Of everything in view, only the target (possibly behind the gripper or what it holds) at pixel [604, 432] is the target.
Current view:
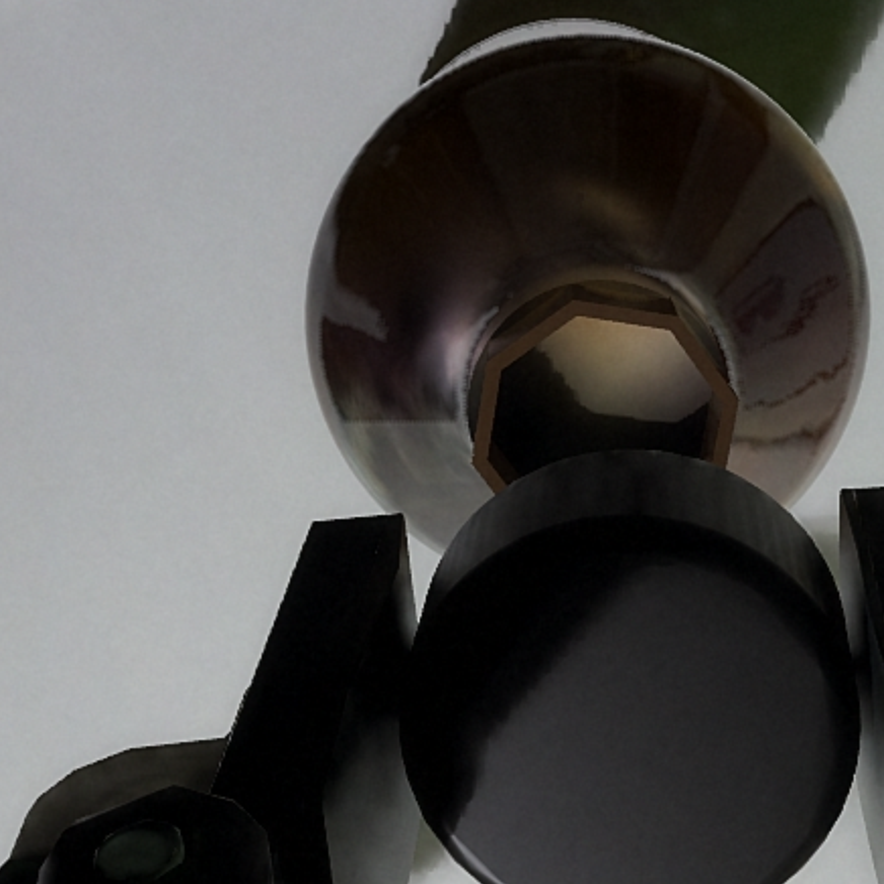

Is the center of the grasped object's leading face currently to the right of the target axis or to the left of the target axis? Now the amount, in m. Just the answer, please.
0.001 m right
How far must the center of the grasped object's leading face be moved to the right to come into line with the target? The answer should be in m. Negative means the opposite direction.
-0.001
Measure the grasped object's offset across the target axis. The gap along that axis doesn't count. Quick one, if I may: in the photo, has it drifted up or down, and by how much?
Down, 7 mm
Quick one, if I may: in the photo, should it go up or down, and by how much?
Up, 7 mm
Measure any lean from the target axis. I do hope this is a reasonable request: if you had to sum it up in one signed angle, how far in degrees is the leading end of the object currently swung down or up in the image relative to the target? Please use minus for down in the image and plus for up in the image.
+3°
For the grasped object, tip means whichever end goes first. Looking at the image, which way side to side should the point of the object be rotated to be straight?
Left
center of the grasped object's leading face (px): x=631, y=650
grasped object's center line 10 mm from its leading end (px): x=629, y=708
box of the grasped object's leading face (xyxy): [421, 448, 846, 839]
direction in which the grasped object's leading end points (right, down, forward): [0.08, -0.31, 0.95]
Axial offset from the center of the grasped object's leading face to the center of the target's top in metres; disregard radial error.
Can't tell exactly from nearly end-on: probably 0.036 to 0.054 m. A side view would settle it.
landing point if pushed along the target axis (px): x=610, y=500
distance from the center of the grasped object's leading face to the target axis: 0.007 m
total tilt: 5°
